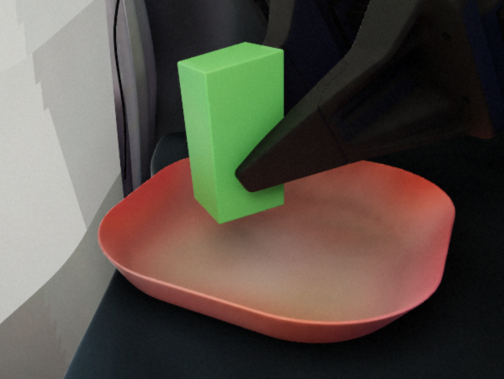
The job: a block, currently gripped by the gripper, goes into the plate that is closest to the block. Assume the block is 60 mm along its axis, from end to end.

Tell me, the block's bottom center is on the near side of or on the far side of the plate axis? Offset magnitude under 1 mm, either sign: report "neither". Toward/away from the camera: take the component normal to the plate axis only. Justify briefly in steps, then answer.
Bottom at (236, 201), plate at (264, 209)
Gap along the axis ≈ 6.3 mm
Pushed straight in, it lands at (236, 214)
Its miss has a component of 5.0 px to the near side
Scale that way ≈ 1.09 px/mm
Offset = 5.0 / 1.09 = 4.6 mm
=> near side
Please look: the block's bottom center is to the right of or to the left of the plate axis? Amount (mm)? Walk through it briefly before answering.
Bottom at (236, 201), plate at (264, 209)
Gap along the axis ≈ 6.3 mm
Pushed straight in, it lands at (236, 214)
Its miss has a component of 28.3 px left
Scale that way ≈ 2.37 px/mm
Offset = 28.3 / 2.37 = 11.9 mm
=> left, 11.9 mm
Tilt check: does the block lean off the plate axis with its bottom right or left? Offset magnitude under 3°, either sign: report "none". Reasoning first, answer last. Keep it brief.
Bottom at (236, 201)
50 mm back along its center line: (228, 83)
If it were straight, that would be at (241, 81)
The difference has a component of 13.1 px left
At about 2.79 px/mm, that's 13.1 / 2.79 = 4.7 mm
Its rear end leans asin(4.7 / 50) = 5° that way, so its bottom points right
=> right
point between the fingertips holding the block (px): (226, 172)
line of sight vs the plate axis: 62°
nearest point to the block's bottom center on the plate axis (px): (265, 197)
